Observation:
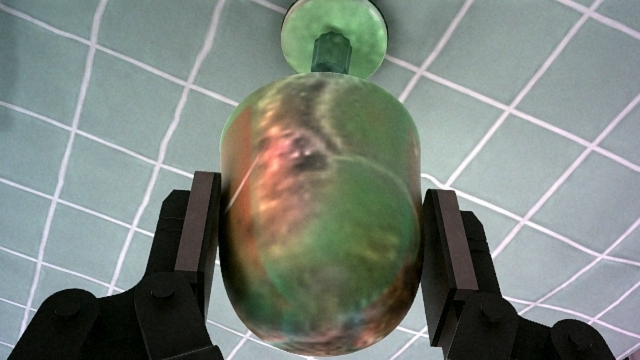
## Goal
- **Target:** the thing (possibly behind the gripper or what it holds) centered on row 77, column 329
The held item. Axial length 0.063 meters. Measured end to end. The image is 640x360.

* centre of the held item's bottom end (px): (320, 153)
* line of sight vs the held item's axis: 41°
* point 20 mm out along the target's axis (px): (324, 112)
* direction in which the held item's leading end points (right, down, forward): [0.00, -0.68, 0.73]
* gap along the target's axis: 36 mm
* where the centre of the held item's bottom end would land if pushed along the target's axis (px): (329, 86)
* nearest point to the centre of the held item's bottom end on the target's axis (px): (319, 144)
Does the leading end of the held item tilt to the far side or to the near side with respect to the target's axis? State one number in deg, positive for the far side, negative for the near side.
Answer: -1
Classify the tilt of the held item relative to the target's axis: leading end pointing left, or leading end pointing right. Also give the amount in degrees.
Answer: 5° left
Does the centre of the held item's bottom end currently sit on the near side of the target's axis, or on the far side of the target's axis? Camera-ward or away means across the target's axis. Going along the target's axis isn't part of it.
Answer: far side
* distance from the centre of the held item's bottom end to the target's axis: 3 mm
